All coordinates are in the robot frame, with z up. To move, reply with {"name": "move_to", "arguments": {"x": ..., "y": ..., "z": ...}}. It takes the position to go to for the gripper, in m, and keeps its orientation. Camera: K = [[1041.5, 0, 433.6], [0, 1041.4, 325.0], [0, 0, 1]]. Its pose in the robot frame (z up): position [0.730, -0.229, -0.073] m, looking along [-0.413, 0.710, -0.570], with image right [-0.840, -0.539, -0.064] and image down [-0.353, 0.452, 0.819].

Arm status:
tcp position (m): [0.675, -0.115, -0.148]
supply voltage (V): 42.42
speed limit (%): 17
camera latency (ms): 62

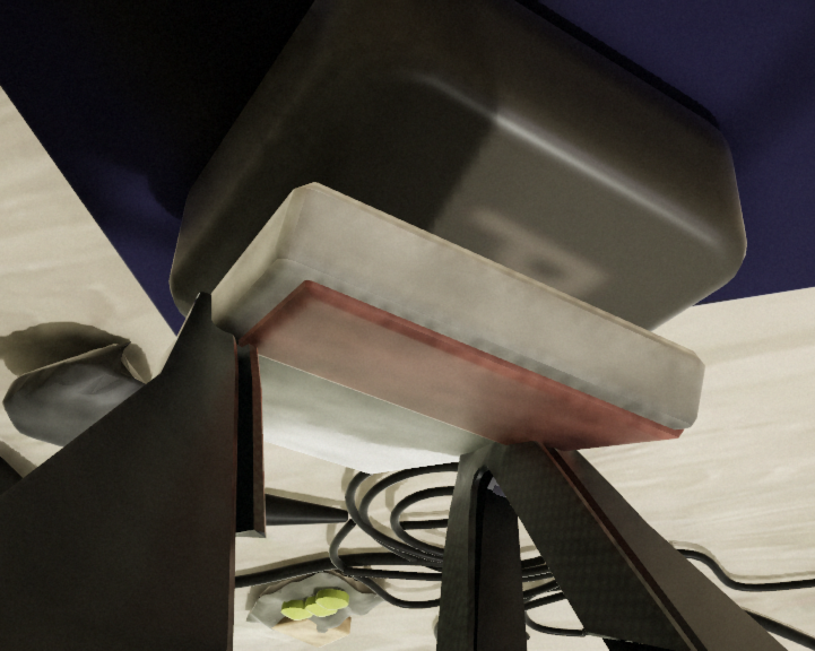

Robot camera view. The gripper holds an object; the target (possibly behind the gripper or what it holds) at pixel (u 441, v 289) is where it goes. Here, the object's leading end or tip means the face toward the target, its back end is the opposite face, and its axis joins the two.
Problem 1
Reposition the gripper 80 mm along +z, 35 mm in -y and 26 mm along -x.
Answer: {"name": "move_to", "arguments": {"x": 0.649, "y": -0.150, "z": -0.068}}
